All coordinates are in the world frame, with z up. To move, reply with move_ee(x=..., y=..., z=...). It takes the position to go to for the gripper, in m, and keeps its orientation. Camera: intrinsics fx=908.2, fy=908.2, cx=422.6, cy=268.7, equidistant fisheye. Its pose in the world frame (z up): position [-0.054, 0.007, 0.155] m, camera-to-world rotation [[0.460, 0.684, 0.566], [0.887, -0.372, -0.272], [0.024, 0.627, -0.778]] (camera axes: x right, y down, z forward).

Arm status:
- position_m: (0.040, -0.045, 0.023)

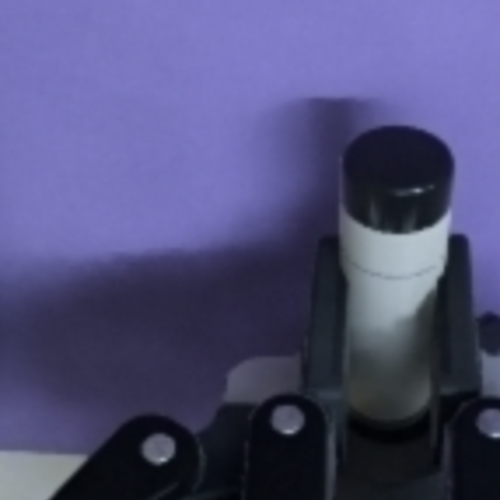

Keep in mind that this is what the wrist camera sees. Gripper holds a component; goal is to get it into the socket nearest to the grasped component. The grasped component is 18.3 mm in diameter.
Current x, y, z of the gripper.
(0.040, -0.045, 0.023)
